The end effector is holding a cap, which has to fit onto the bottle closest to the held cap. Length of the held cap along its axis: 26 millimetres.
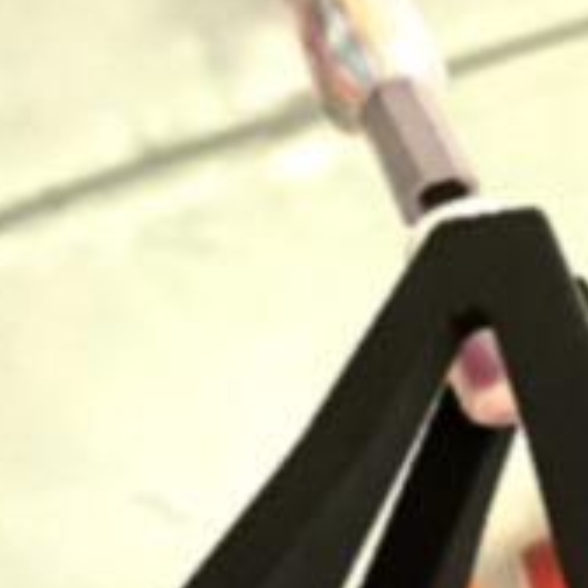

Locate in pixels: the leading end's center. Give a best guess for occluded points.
(458, 237)

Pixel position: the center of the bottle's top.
(441, 203)

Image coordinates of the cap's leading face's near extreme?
(440, 202)

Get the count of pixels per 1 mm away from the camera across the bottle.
4.4

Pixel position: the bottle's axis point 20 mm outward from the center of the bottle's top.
(492, 305)

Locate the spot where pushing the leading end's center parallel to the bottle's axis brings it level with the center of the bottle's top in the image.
(435, 190)

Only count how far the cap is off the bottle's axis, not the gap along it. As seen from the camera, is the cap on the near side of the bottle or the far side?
near

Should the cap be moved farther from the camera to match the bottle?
Yes

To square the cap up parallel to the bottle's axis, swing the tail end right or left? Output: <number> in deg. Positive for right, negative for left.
2
